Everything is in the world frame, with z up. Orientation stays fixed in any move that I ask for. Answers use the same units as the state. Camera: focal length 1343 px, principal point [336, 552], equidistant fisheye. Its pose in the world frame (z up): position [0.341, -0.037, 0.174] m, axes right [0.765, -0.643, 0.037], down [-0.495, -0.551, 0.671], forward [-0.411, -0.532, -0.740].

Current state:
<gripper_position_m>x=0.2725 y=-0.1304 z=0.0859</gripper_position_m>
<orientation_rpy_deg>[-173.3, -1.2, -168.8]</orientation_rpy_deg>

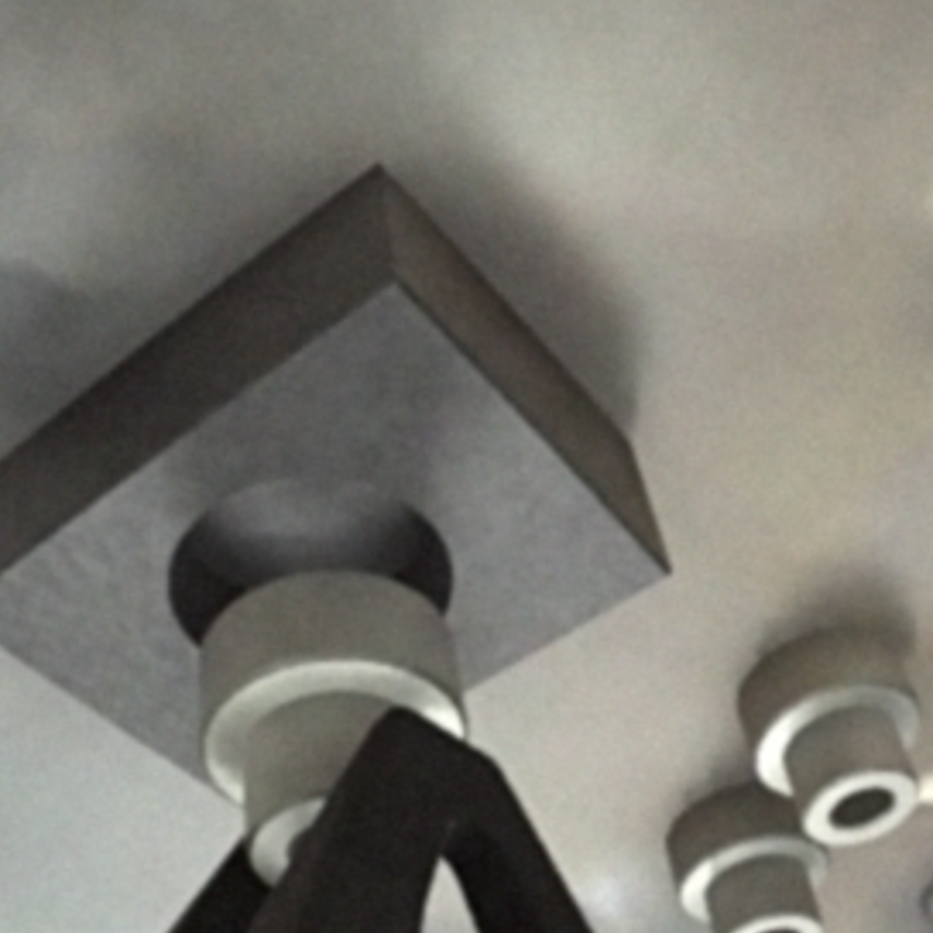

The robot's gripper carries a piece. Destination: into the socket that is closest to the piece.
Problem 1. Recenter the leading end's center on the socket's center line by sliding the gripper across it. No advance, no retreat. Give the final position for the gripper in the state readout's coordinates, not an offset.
x=0.2727 y=-0.1276 z=0.0859
